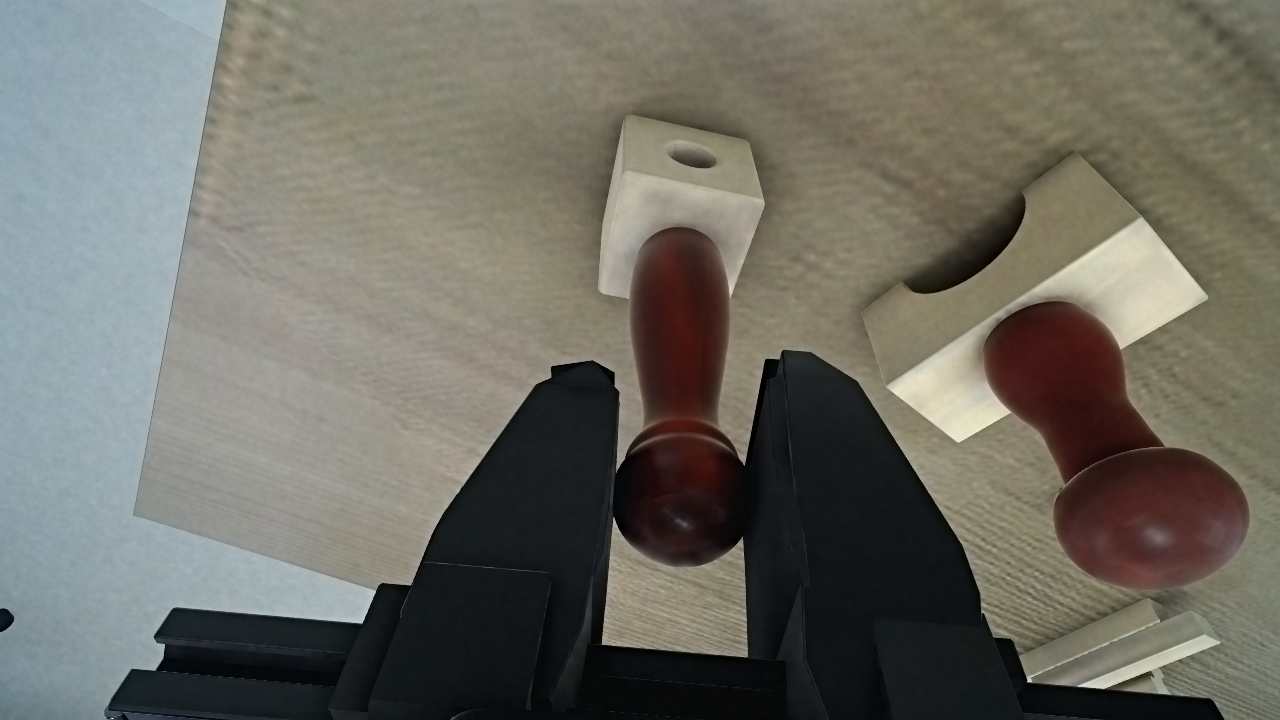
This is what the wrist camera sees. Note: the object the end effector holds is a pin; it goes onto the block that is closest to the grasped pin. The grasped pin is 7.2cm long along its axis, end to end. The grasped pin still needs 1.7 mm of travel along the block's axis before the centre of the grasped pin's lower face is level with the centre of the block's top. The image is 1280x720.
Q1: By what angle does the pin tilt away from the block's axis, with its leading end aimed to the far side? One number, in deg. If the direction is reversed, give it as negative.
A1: 4

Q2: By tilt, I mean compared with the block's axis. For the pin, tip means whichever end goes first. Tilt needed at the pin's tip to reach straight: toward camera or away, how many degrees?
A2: Toward, 4°

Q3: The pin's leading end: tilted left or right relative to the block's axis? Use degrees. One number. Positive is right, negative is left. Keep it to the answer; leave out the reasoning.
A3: 0

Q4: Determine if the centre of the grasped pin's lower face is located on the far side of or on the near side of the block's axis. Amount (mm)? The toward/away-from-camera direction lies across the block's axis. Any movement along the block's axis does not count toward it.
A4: 2.1 mm to the far side

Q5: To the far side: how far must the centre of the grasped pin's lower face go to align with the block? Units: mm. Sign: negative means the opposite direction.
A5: -2.1

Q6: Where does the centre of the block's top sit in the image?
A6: (677, 251)

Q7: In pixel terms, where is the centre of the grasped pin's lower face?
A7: (678, 264)

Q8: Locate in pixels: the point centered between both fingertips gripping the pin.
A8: (683, 430)

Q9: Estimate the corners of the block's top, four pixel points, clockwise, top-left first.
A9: (622, 172), (767, 203), (724, 319), (596, 295)

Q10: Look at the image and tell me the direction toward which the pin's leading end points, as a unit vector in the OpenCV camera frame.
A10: [0.04, -0.60, 0.80]

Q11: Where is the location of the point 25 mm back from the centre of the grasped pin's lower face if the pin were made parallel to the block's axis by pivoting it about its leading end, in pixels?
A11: (679, 342)

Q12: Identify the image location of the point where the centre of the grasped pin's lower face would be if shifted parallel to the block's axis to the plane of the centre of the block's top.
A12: (678, 260)

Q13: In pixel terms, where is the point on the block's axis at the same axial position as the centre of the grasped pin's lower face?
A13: (677, 256)

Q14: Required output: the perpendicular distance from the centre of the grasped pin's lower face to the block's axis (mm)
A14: 2.1
